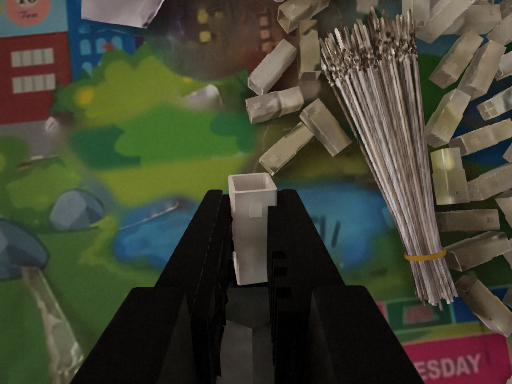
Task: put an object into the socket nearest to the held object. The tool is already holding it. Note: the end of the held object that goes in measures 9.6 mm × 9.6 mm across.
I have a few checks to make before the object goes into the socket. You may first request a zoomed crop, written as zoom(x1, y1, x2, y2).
zoom(160, 140, 350, 330)
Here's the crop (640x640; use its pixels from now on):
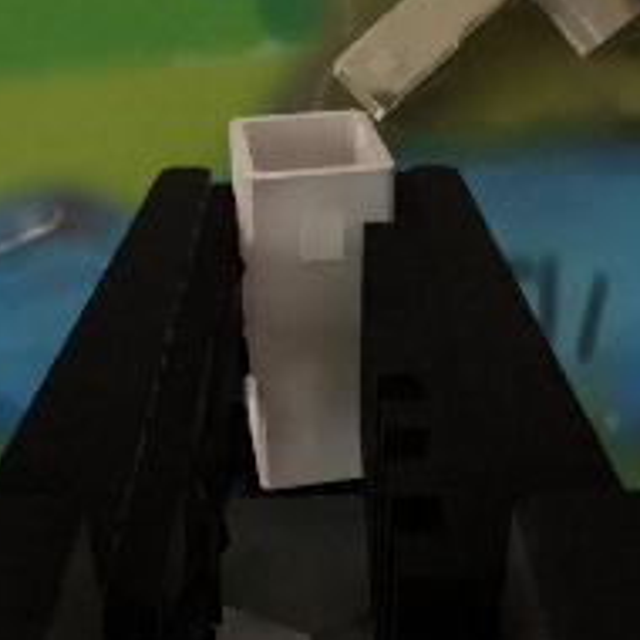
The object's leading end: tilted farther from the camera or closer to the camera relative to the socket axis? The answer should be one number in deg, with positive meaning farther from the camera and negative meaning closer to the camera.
17
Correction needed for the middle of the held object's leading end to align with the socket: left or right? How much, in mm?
0 mm
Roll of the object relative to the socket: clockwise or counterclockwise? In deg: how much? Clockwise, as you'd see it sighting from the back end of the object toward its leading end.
counterclockwise, 9°
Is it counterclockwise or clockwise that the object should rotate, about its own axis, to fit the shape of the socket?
clockwise
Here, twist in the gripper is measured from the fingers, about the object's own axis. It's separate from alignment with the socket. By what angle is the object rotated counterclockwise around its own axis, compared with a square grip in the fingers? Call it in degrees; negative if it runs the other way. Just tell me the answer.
10
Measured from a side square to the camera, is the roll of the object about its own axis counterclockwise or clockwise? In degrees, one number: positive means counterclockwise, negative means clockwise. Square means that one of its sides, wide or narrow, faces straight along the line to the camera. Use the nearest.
9
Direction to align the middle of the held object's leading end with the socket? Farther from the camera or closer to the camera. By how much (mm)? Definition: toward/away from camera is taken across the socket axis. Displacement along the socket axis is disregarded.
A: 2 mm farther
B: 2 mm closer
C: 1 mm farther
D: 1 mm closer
A
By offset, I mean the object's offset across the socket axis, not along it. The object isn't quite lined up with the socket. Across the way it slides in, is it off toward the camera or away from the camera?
toward
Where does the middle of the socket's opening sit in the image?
(306, 458)
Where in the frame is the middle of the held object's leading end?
(310, 441)
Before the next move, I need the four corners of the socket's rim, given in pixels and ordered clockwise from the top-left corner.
(237, 427), (374, 424), (387, 494), (226, 498)
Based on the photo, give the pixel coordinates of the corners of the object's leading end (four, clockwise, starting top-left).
(248, 411), (353, 398), (377, 475), (261, 491)
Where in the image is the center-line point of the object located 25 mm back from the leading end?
(308, 155)
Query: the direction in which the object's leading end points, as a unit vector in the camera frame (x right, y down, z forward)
[0.00, 0.89, 0.45]
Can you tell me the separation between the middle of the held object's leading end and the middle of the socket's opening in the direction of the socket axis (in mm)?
3 mm
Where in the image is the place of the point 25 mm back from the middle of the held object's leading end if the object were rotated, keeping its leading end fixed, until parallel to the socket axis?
(306, 126)
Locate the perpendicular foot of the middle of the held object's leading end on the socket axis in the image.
(306, 429)
